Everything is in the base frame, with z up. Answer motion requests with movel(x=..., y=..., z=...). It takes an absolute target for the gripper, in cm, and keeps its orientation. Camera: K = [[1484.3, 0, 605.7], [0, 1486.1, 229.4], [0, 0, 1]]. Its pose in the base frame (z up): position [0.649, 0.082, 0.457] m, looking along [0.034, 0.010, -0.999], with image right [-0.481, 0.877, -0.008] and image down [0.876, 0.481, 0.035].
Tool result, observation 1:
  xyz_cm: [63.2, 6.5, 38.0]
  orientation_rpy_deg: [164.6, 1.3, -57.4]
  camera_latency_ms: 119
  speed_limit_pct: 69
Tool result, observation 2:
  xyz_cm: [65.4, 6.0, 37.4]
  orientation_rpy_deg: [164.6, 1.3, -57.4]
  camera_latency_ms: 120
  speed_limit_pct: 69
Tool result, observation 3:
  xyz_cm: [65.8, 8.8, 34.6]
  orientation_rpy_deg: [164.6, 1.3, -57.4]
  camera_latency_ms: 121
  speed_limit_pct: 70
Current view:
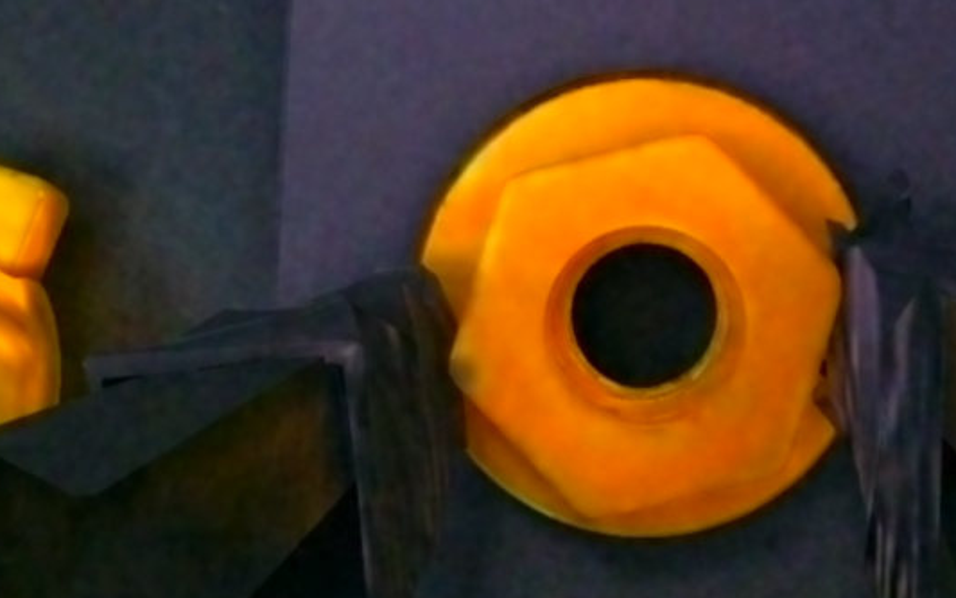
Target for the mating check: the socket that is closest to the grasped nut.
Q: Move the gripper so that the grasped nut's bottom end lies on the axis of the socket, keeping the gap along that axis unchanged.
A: movel(x=65.8, y=8.8, z=34.6)
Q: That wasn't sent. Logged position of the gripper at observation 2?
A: [65.4, 6.0, 37.4]
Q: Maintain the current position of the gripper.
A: movel(x=65.8, y=8.8, z=34.6)
